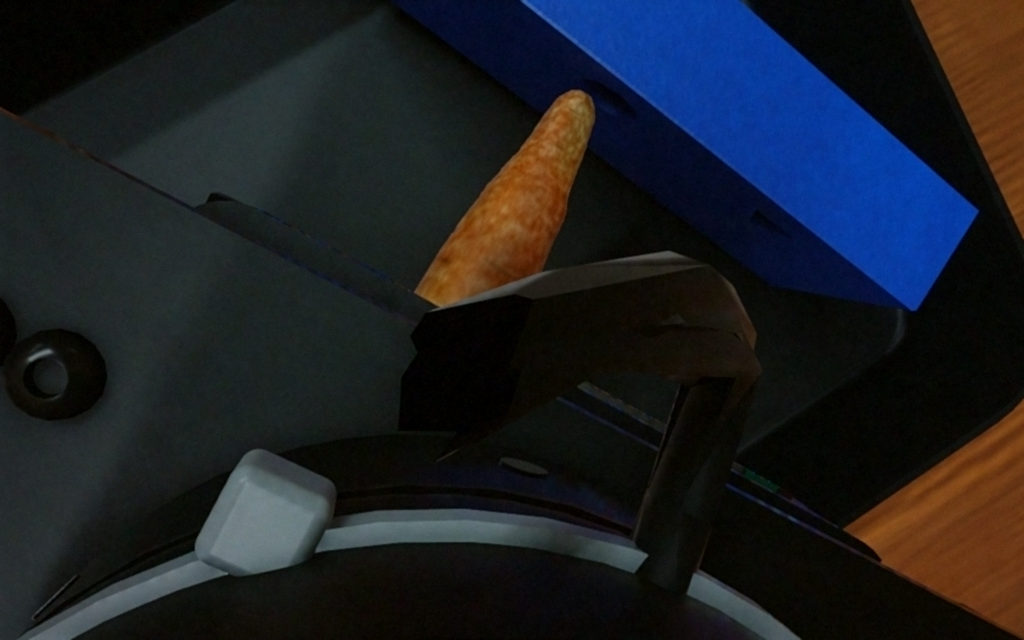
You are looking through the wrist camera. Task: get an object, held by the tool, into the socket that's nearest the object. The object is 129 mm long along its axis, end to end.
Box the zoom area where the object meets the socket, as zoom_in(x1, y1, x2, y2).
zoom_in(410, 0, 780, 370)
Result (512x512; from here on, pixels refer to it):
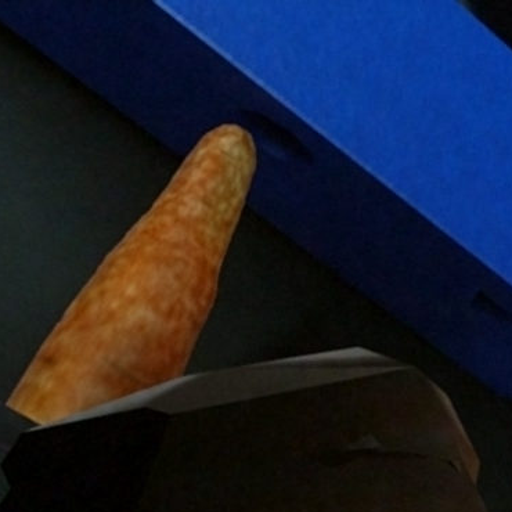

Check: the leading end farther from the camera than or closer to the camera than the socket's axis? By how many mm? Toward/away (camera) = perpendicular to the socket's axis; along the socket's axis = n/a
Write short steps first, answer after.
Leading end at (241, 127), socket at (272, 138)
Gap along the axis ≈ 3.2 mm
Pushed straight in, it lands at (254, 107)
Its miss has a component of 15.1 px closer to the camera
Scale that way ≈ 2.26 px/mm
Offset = 15.1 / 2.26 = 6.7 mm
=> closer, 6.7 mm

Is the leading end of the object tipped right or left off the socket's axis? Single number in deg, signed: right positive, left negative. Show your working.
Leading end at (241, 127)
30 mm back along its center line: (142, 318)
If it were straight, that would be at (124, 310)
The difference has a component of 19.8 px right
At about 7.37 px/mm, that's 19.8 / 7.37 = 2.7 mm
Its back end leans asin(2.7 / 30) = 5° that way, so its leading end points left
=> -5

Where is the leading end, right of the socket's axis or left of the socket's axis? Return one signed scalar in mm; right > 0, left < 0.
-4.5

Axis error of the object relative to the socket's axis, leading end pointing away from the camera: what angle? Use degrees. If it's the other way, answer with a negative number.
4

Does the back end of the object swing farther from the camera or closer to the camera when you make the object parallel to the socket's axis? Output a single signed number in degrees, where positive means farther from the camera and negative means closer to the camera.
4
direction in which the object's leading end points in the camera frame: [0.46, -0.89, 0.09]
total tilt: 7°
